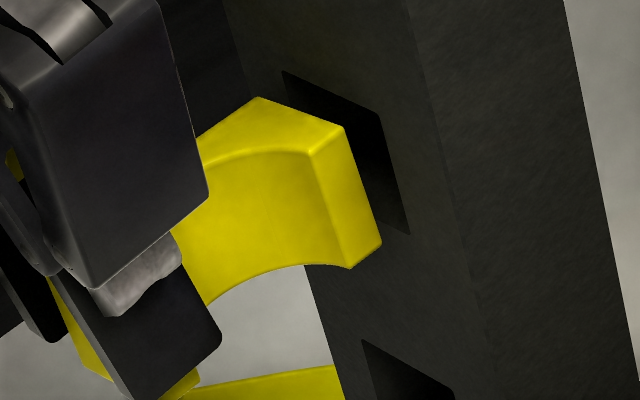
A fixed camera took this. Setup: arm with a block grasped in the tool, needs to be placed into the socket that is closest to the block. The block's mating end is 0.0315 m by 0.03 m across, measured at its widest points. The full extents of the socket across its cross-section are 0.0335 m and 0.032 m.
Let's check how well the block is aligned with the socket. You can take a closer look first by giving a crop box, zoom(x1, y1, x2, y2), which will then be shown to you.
zoom(60, 0, 420, 360)
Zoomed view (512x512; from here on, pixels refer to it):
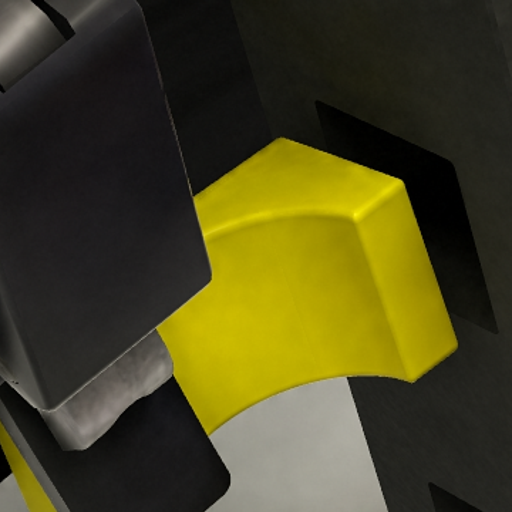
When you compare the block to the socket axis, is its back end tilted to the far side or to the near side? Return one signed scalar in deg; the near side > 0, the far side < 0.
1
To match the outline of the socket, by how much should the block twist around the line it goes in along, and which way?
Clockwise, 5°.
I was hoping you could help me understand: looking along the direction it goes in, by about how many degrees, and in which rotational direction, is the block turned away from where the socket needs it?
5° counterclockwise
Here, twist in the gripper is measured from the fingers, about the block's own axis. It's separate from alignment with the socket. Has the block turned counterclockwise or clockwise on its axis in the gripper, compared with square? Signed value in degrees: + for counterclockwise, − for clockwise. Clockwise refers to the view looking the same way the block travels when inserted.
-1
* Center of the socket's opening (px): (405,217)
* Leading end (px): (371,241)
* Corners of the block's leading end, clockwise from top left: (278,129), (406,177), (465,353), (338,299)
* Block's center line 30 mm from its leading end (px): (218,353)
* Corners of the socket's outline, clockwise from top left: (309,93), (453,162), (501,342), (361,268)
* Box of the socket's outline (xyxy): [309, 93, 501, 342]
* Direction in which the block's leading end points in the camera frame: [0.73, -0.54, 0.43]
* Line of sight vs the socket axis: 64°
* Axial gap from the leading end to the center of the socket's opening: 6.4 mm
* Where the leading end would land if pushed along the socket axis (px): (403,217)
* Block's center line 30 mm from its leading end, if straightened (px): (217,354)
